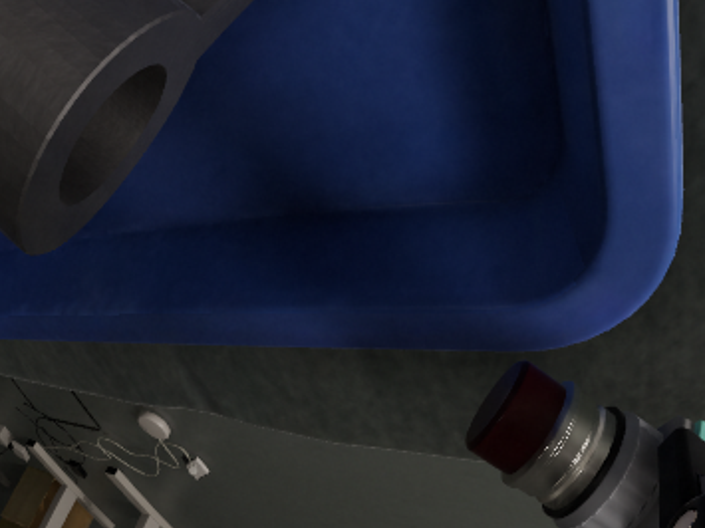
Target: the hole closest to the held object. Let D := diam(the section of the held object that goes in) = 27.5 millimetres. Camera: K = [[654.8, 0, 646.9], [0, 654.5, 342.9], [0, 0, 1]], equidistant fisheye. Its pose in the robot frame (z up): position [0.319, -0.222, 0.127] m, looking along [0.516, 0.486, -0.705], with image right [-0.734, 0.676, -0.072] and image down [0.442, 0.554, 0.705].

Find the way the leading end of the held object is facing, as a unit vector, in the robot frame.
[0.13, -0.98, -0.13]

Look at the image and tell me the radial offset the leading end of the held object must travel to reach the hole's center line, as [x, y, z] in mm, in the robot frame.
[2.1, 0.0, 1.5]

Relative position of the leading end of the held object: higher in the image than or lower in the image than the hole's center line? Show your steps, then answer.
Leading end at (492, 401), hole at (113, 135)
Gap along the axis ≈ 87.7 mm
Pushed straight in, it lands at (121, 122)
Its miss has a component of 14.4 px up in the image
Scale that way ≈ 5.83 px/mm
Offset = 14.4 / 5.83 = 2.5 mm
Answer: higher

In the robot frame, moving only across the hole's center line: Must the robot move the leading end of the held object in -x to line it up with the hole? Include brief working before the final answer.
Move down in the image ≈ 2.5 mm, along [0.64, 0.00, 0.77]
Move away from the camera ≈ 0.7 mm, along [0.77, 0.00, -0.64]
x: 2.5 × 0.64 + 0.7 × 0.77 = 2.1 mm
Answer: no

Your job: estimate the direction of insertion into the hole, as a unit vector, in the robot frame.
[0.00, -1.00, 0.00]

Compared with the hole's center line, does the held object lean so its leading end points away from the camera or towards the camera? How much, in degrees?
away, 11°

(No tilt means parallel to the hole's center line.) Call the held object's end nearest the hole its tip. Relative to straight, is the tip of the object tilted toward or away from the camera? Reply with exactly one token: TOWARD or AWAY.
AWAY

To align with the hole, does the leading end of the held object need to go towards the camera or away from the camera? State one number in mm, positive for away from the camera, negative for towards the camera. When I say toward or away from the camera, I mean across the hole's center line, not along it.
0.7
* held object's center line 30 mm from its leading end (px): (612, 480)
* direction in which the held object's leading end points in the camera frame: [-0.75, -0.57, -0.32]
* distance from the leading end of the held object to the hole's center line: 2.6 mm
